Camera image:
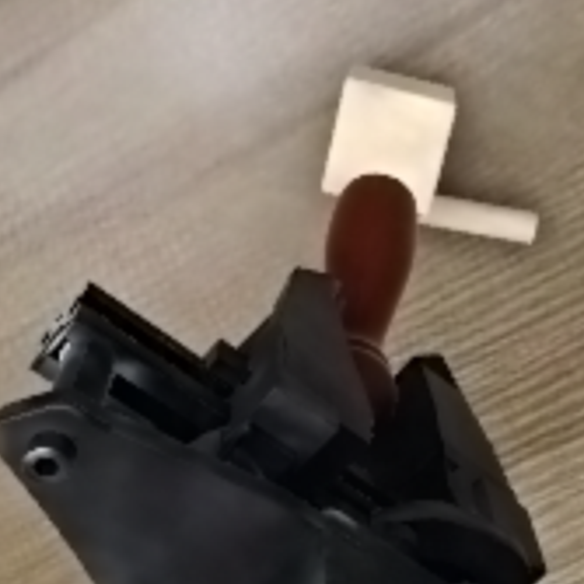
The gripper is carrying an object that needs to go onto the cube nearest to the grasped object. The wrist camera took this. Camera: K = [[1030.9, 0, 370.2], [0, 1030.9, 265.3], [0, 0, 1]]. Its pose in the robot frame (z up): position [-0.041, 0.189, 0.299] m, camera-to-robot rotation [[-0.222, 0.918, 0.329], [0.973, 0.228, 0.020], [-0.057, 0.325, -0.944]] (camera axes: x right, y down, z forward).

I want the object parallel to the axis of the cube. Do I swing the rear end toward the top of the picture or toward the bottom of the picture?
Up
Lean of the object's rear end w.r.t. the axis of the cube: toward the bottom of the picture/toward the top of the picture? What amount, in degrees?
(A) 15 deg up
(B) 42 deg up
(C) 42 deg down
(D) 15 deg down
D
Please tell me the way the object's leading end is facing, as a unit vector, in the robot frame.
[-0.27, -0.02, -0.96]
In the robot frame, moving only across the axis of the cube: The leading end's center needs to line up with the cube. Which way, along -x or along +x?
-x
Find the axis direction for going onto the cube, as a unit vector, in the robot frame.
[0.00, 0.00, -1.00]
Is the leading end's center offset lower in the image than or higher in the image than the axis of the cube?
Lower
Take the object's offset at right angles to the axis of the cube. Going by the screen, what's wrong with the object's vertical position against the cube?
It's low
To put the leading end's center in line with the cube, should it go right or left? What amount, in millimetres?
Right, 0.6 mm
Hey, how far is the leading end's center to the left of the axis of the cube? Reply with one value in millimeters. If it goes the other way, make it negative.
0.6
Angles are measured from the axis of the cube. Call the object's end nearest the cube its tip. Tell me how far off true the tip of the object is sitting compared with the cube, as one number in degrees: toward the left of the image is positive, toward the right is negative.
-2°
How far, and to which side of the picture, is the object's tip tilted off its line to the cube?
2° to the right
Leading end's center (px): [377, 205]
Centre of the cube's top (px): [387, 149]
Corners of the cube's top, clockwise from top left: [344, 78], [457, 105], [428, 218], [319, 192]
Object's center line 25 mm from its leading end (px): [366, 269]
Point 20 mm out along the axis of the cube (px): [384, 168]
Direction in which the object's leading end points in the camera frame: [0.10, -0.56, 0.82]
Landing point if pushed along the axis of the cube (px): [385, 166]
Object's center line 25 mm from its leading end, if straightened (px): [371, 239]
